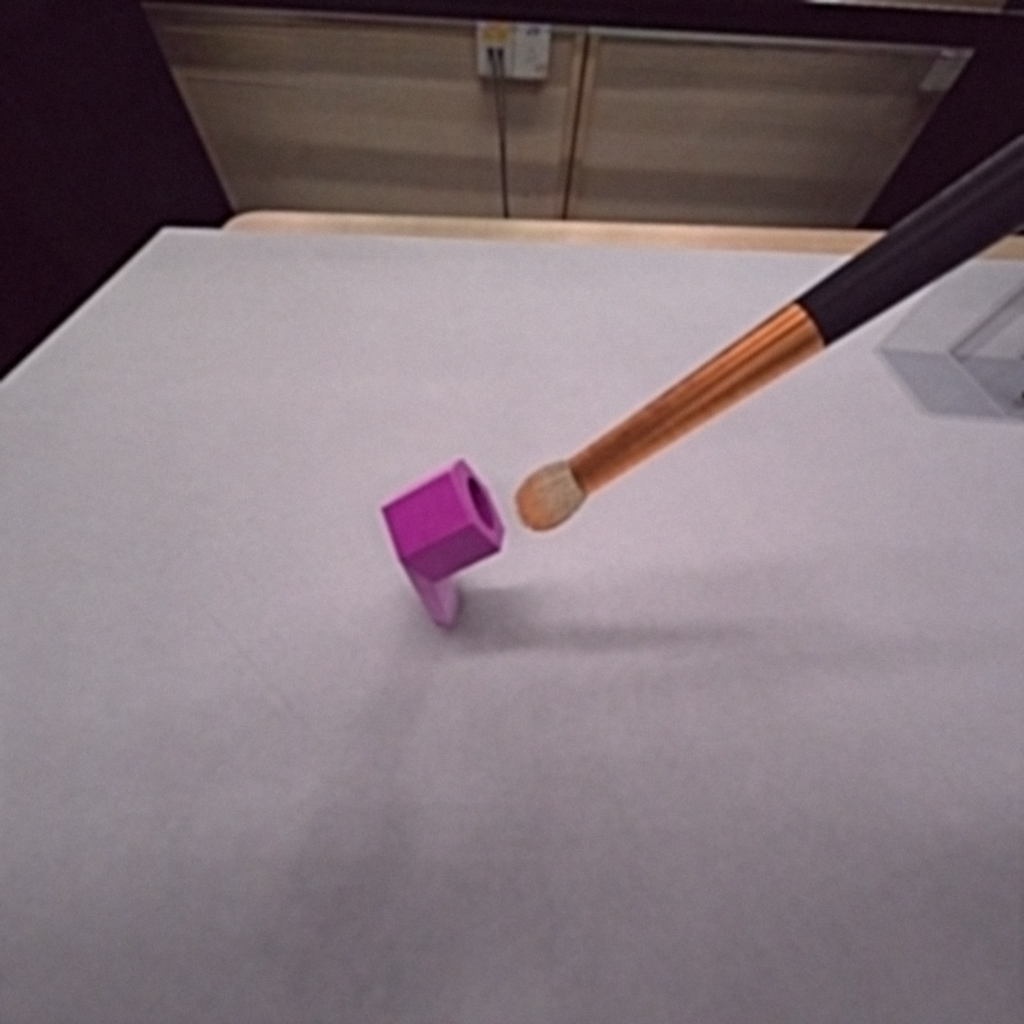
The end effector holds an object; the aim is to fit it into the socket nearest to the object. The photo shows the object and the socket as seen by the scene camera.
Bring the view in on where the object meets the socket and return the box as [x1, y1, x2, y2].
[370, 300, 710, 640]
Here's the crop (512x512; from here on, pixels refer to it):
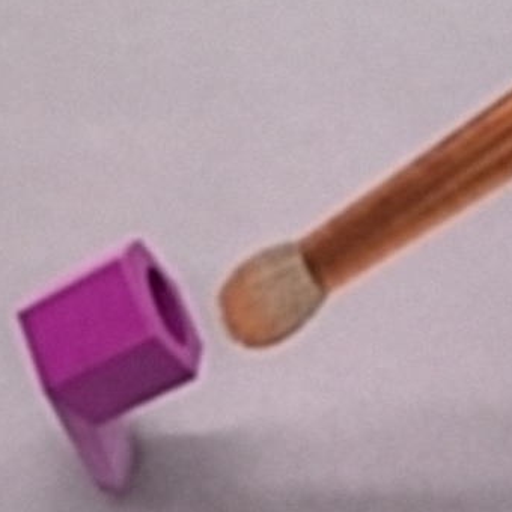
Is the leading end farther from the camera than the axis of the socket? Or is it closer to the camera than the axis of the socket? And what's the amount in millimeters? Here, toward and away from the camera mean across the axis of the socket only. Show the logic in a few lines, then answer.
Leading end at (226, 323), socket at (167, 305)
Gap along the axis ≈ 7.9 mm
Pushed straight in, it lands at (177, 347)
Its miss has a component of 10.2 px closer to the camera
Scale that way ≈ 1.97 px/mm
Offset = 10.2 / 1.97 = 5.2 mm
Answer: 5.2 mm closer
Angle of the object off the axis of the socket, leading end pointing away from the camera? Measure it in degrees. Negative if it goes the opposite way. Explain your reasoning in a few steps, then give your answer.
If it were straight, the object would be seen about 79° from end-on
It's seen about 58° from end-on
Its tail end leans 79 - 58 = 21° closer to the camera, so its leading end points farther from the camera
Answer: 21
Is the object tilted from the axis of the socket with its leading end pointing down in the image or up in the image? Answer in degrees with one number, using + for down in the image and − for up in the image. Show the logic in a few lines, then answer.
Leading end at (226, 323)
30 mm back along its center line: (423, 192)
If it were straight, that would be at (436, 219)
The difference has a component of 30.9 px up in the image
At about 8.58 px/mm, that's 30.9 / 8.58 = 3.6 mm
Its tail end leans asin(3.6 / 30) = 7° that way, so its leading end points down in the image
Answer: 7
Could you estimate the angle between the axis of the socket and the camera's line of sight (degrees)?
74
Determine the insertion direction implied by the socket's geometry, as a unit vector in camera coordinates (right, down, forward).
[-0.87, 0.44, 0.21]
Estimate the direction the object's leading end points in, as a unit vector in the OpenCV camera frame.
[-0.69, 0.47, 0.55]
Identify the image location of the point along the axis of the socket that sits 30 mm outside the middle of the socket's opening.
(353, 209)
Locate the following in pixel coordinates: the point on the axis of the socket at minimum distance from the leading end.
(213, 281)
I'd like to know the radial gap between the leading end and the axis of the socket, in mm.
8.0
